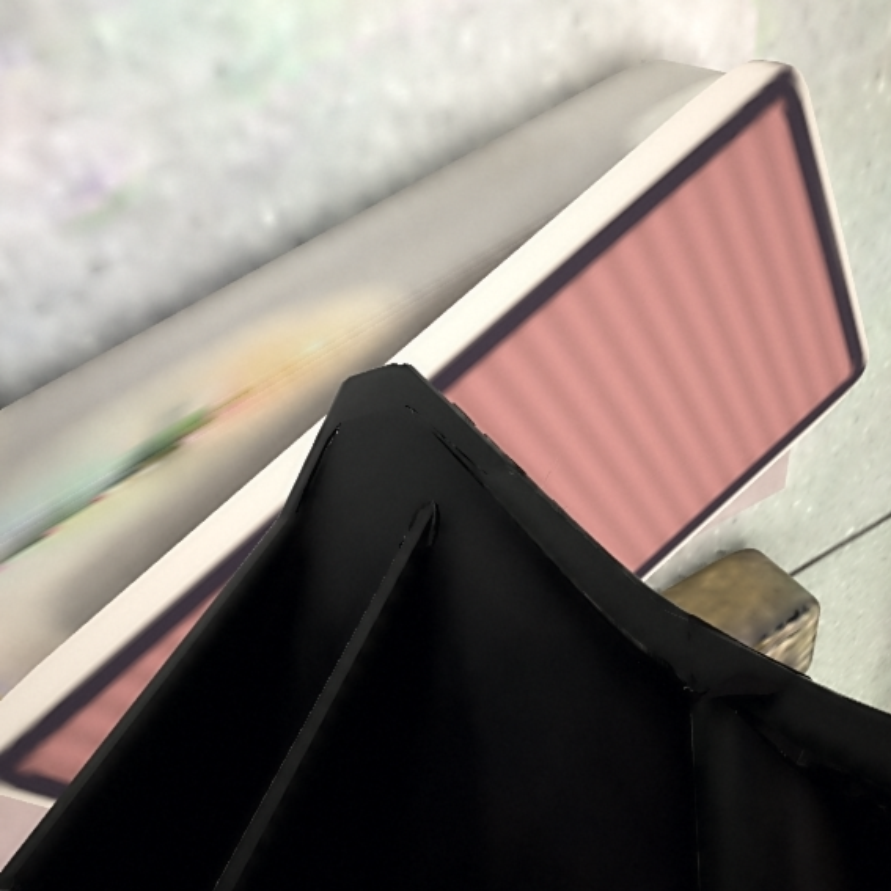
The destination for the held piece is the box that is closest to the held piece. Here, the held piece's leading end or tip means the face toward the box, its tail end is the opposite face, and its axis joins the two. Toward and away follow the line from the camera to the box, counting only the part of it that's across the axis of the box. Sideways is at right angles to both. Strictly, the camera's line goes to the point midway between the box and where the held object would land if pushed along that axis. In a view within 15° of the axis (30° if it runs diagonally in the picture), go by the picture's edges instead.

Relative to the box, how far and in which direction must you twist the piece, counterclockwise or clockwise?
Twist it 12° clockwise.
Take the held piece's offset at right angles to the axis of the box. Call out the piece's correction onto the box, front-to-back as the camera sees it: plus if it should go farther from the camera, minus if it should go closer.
+3.5 mm
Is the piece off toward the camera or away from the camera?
toward the camera
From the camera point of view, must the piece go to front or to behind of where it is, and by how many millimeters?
To behind, 3.5 mm
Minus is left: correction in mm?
0.8 mm
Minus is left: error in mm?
-0.8 mm
